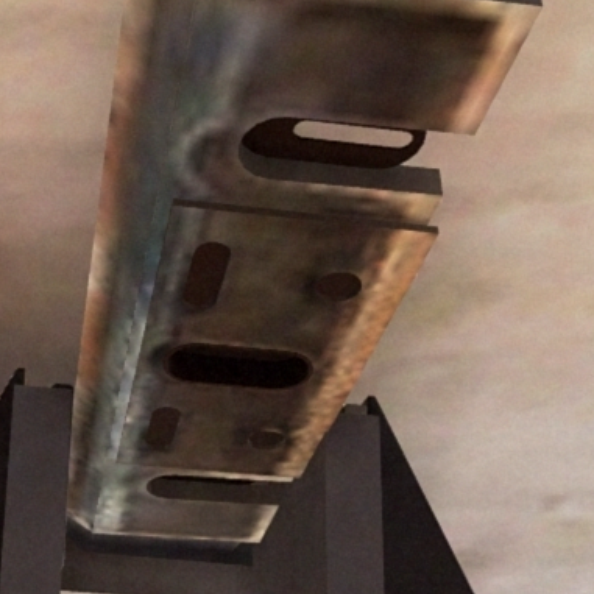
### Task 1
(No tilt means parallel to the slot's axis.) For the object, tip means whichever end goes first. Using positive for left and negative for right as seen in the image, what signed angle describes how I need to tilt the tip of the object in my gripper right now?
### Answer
6°
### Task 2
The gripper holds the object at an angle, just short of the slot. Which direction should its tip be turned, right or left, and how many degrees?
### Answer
Left, 6 degrees
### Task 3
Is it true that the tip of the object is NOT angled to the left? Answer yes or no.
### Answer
yes
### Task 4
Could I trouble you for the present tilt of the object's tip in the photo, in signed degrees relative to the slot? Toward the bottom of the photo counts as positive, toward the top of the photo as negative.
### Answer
+7°
